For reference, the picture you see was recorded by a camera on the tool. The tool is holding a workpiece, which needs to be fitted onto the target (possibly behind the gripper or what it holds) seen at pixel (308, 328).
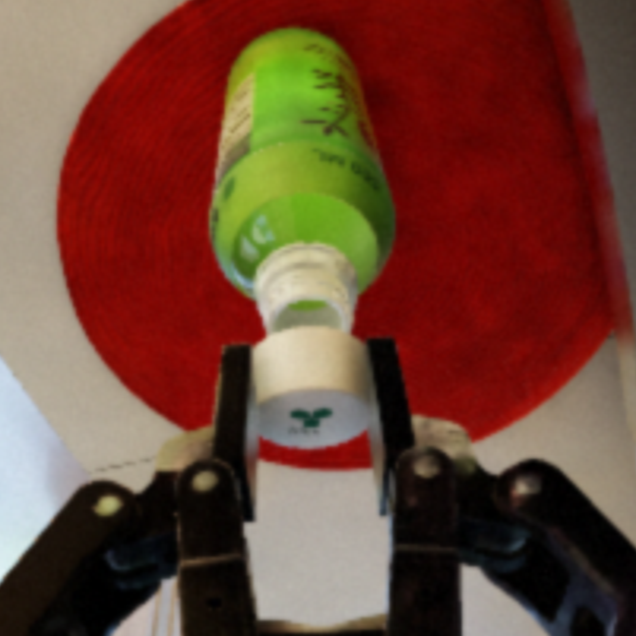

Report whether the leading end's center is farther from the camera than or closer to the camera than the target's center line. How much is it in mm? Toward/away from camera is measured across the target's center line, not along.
14.7 mm closer

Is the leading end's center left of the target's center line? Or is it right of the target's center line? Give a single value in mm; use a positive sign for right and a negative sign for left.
-0.4

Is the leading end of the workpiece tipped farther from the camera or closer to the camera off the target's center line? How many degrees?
15° closer
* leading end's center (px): [309, 359]
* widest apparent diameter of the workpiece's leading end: 121 px
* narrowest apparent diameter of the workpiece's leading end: 67 px
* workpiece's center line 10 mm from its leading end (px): [310, 394]
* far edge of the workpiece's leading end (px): [310, 391]
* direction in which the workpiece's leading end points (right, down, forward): [0.00, -0.77, 0.64]
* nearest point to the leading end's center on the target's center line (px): [313, 402]
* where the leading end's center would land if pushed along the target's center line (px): [304, 287]
